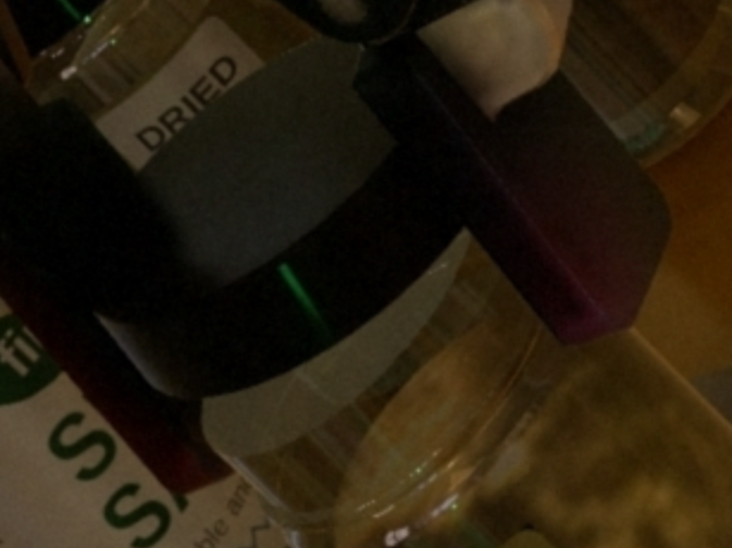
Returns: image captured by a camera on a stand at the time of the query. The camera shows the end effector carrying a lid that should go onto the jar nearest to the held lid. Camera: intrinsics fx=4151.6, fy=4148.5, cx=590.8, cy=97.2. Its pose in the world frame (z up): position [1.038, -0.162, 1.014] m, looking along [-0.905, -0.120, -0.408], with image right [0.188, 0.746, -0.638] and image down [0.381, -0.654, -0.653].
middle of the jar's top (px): [335, 313]
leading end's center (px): [321, 243]
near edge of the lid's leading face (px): [390, 308]
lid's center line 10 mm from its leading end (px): [263, 169]
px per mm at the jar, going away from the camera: 4.1
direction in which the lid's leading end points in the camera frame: [0.54, 0.73, 0.42]
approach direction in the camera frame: [0.64, 0.65, 0.41]
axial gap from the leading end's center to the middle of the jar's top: 5 mm
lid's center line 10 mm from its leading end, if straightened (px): [253, 177]
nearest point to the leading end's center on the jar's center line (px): [298, 278]
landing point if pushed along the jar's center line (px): [358, 278]
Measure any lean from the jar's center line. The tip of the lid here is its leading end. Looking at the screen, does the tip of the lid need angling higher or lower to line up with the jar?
Higher
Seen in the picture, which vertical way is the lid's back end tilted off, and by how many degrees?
Up, 7°
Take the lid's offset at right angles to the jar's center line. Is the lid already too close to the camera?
No
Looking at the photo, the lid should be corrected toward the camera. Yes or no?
Yes
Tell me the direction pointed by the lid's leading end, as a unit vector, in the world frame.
[0.00, -0.12, -0.99]
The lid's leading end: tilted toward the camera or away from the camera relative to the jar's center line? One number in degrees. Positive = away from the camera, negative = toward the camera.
+1
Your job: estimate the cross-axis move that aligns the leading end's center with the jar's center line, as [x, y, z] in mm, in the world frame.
[2.7, -3.6, 0.0]
